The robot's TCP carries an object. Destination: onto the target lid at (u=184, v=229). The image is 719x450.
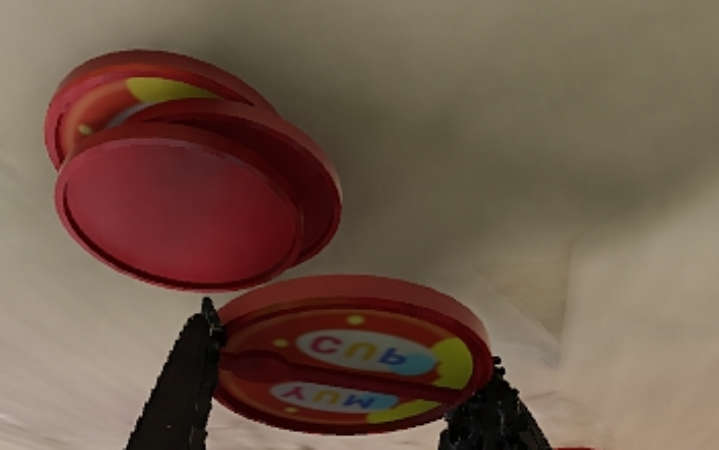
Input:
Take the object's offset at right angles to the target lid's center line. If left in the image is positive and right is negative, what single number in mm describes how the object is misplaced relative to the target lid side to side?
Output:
-32.4 mm

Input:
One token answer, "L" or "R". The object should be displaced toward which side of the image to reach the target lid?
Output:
L

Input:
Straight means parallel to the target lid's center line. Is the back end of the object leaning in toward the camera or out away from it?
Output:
toward

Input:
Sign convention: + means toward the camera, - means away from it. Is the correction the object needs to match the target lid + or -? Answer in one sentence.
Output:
The correction is -.
